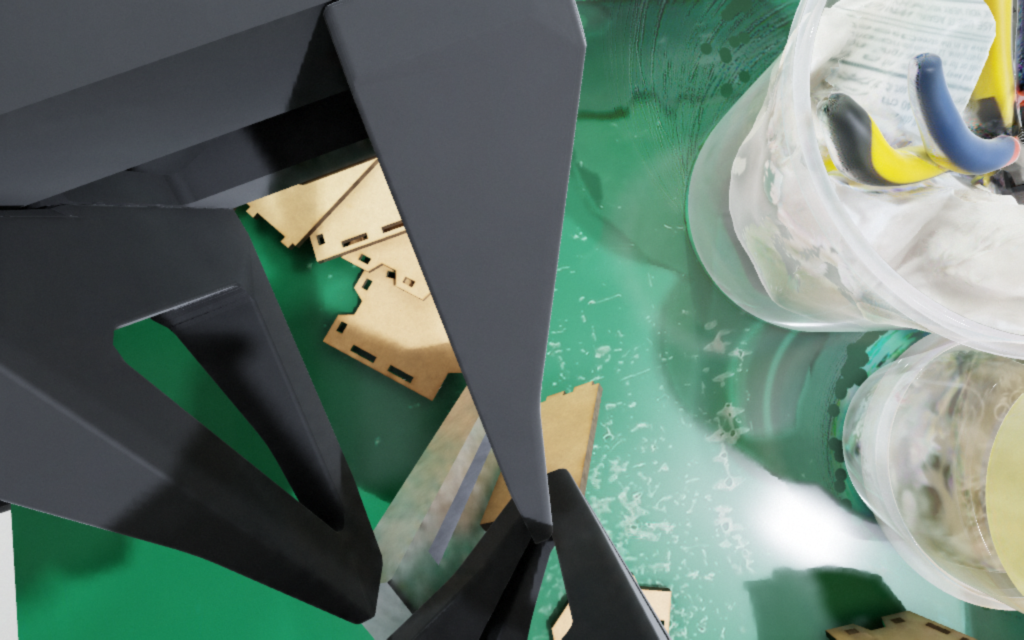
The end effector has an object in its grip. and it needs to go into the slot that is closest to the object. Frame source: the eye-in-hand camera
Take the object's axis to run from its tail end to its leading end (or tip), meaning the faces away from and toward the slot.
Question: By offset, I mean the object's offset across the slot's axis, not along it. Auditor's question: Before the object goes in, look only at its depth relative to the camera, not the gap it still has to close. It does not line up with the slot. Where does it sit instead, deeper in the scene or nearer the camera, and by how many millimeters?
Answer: Deeper in the scene, 17.4 mm

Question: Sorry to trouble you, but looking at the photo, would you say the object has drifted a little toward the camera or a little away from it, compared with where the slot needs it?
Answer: away

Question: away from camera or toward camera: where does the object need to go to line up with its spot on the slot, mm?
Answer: toward camera, 17.4 mm

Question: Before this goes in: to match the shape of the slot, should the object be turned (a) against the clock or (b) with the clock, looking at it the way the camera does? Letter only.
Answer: b

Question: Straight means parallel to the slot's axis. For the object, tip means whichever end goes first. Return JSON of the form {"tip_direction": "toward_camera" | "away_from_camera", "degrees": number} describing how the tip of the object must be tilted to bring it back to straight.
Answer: {"tip_direction": "toward_camera", "degrees": 3}

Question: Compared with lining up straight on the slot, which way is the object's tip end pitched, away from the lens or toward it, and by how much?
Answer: Away from the lens, 3°

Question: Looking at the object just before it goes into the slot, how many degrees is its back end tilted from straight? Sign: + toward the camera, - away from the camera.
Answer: +3°
